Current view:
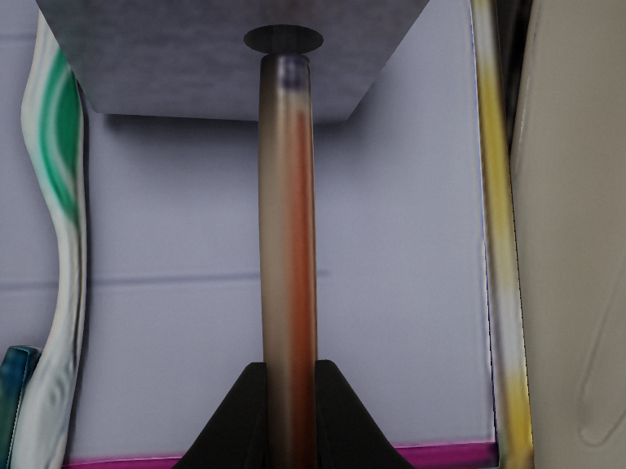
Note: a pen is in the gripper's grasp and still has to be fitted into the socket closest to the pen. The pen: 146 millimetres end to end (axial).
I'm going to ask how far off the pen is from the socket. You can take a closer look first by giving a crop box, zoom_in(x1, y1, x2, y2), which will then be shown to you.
zoom_in(180, 10, 410, 240)
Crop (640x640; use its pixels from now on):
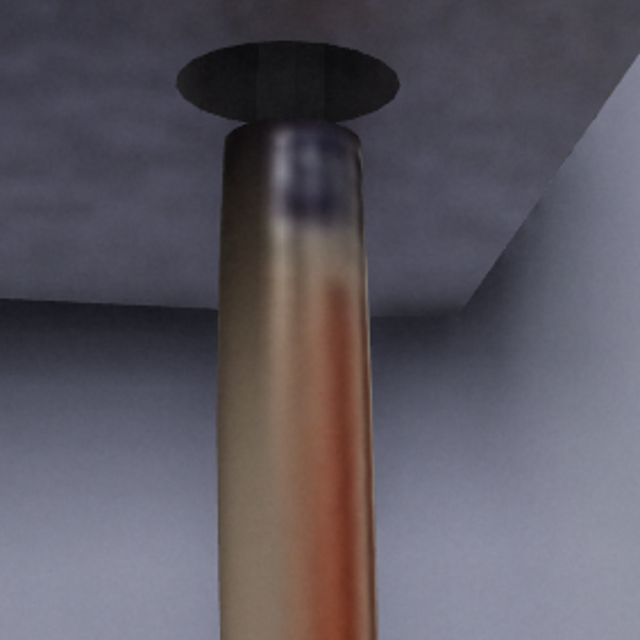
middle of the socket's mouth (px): [288, 85]
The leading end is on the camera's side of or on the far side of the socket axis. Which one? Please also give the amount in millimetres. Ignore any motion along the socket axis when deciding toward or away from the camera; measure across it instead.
far side, 1.9 mm
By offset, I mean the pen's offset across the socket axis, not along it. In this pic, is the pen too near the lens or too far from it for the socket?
Too far
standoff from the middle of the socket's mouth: 3.2 mm
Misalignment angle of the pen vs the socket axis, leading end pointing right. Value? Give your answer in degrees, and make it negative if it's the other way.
-1.4
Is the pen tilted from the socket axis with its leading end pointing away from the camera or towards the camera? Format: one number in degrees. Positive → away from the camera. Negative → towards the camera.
0.9
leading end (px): [292, 142]
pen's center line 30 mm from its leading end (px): [300, 575]
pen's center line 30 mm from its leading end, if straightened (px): [289, 577]
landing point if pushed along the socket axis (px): [292, 97]
